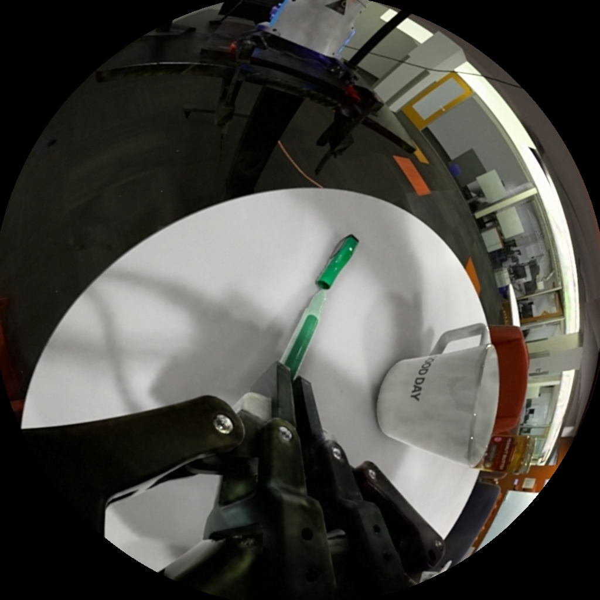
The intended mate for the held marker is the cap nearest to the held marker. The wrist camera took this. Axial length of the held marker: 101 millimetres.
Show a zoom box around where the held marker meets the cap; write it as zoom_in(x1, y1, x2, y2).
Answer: zoom_in(260, 240, 360, 340)
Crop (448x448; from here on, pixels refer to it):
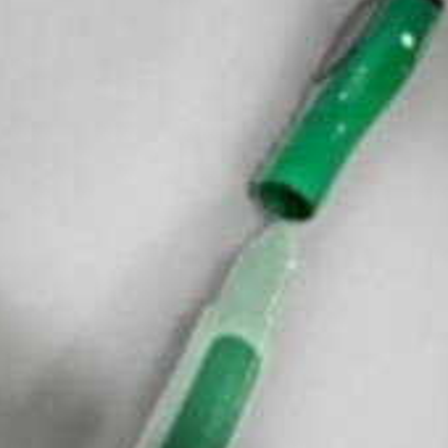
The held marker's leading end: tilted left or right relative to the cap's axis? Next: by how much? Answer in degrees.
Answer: 5 degrees left
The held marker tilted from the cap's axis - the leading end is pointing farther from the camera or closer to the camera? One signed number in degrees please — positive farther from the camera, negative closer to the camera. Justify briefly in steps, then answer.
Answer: If it were straight, the held marker would be seen about 60° from end-on
It's seen about 46° from end-on
Its rear end leans 60 - 46 = 14° closer to the camera, so its leading end points farther from the camera
=> 14
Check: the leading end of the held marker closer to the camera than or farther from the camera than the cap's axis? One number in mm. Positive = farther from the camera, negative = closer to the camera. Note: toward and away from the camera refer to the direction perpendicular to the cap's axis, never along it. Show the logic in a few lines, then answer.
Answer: Leading end at (294, 204), cap at (285, 201)
Gap along the axis ≈ 0.9 mm
Pushed straight in, it lands at (296, 200)
Its miss has a component of 7.1 px closer to the camera
Scale that way ≈ 3.35 px/mm
Offset = 7.1 / 3.35 = 2.1 mm
=> -2.1
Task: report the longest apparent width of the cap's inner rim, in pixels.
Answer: 59
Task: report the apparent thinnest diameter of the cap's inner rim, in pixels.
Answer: 30
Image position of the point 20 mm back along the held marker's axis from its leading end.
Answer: (251, 300)
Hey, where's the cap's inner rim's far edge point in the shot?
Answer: (277, 214)
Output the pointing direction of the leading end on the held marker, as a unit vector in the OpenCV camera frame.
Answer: [0.37, -0.70, 0.61]
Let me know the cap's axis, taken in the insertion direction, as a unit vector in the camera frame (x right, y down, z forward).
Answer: [0.49, -0.78, 0.40]
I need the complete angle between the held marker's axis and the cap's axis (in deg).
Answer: 15
